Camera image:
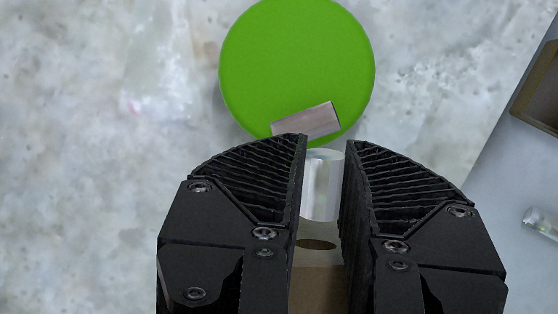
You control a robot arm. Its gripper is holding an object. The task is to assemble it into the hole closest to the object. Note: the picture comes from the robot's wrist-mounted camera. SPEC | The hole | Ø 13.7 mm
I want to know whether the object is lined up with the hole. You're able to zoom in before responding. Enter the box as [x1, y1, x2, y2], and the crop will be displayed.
[190, 80, 380, 270]
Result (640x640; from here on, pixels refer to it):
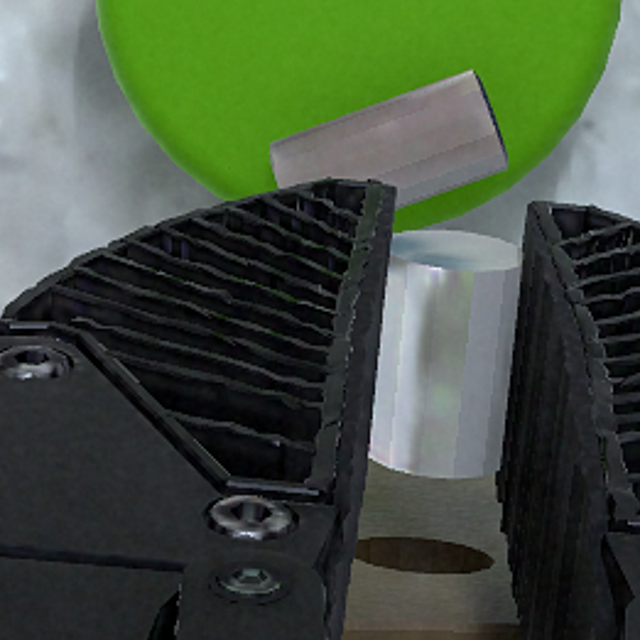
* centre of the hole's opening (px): (419,554)
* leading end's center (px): (434,455)
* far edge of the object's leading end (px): (436,430)
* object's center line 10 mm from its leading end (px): (445,348)
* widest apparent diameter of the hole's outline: 151 px
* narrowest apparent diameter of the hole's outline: 35 px
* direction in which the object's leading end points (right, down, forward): [-0.08, 0.96, 0.27]
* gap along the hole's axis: 9.6 mm
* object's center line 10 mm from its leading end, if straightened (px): (443,343)
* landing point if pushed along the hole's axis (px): (425,561)
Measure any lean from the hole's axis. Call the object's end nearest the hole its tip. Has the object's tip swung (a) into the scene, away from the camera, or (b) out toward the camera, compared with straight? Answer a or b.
a
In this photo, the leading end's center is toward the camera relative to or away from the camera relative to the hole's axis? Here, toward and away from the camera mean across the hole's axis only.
toward
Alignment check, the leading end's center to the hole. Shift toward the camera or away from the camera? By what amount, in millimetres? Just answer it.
2.3 mm away
